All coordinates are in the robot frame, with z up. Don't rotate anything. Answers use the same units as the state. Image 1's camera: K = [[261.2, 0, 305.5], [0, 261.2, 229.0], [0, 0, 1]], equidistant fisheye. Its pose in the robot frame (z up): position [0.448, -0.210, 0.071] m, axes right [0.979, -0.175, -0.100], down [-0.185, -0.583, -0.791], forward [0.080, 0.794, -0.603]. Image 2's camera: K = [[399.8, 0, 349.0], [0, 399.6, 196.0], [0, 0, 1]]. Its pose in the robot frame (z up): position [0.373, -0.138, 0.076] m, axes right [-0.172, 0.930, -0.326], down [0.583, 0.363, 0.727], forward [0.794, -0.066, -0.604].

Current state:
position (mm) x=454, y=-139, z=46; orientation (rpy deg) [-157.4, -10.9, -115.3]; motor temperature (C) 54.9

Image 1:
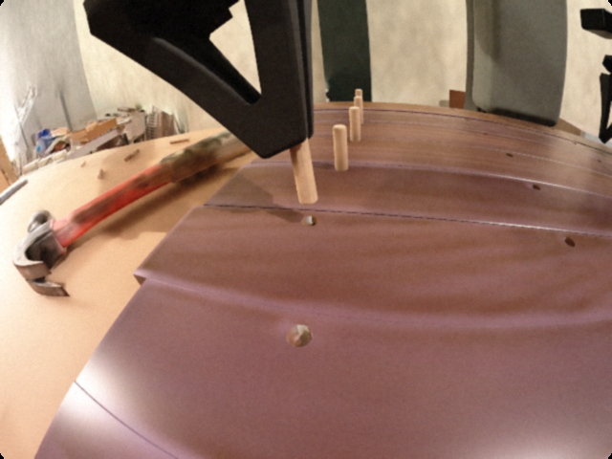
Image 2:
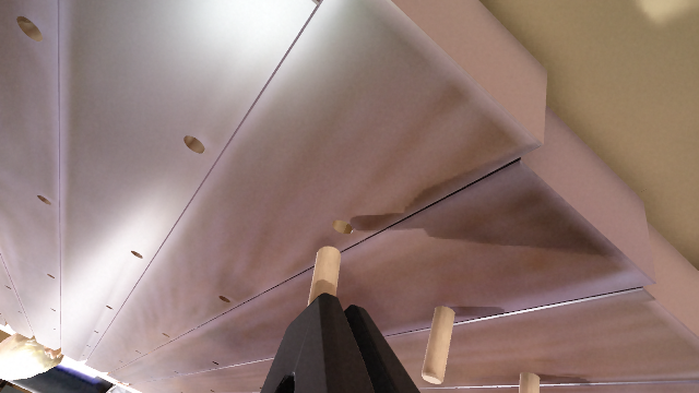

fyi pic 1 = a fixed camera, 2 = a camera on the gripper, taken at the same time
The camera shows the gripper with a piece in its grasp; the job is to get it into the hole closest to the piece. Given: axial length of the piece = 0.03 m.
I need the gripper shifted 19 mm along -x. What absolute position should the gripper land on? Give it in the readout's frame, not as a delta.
x=435, y=-139, z=46
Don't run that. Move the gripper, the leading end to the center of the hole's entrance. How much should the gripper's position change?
x=0, y=1, z=-7
